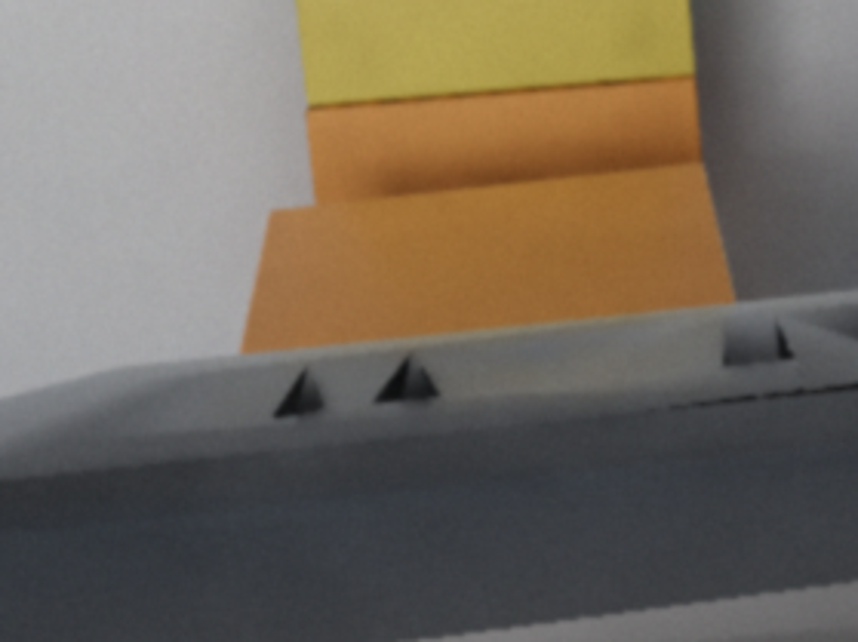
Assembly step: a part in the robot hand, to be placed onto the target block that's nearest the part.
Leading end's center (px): [510, 379]
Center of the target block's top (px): [517, 284]
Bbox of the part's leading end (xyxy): [268, 161, 737, 583]
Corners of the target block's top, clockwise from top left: [302, 108], [697, 75], [728, 457], [343, 485]
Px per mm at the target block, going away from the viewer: 9.3
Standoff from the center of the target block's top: 21.9 mm
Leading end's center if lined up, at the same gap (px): [505, 347]
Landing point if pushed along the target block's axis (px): [520, 313]
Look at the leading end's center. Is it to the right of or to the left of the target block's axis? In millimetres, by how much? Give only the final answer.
0.9 mm right
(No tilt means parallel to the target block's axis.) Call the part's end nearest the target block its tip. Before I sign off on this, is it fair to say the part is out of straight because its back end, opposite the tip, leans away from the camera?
Yes
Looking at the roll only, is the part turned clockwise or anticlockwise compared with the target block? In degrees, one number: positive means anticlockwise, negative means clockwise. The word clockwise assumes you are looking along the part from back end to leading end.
1
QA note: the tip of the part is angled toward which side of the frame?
Left
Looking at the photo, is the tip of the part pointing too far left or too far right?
It's pointing too far left.
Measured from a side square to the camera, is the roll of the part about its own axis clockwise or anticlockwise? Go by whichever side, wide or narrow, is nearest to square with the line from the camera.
Anticlockwise
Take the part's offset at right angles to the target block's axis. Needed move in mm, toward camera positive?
3.0 mm
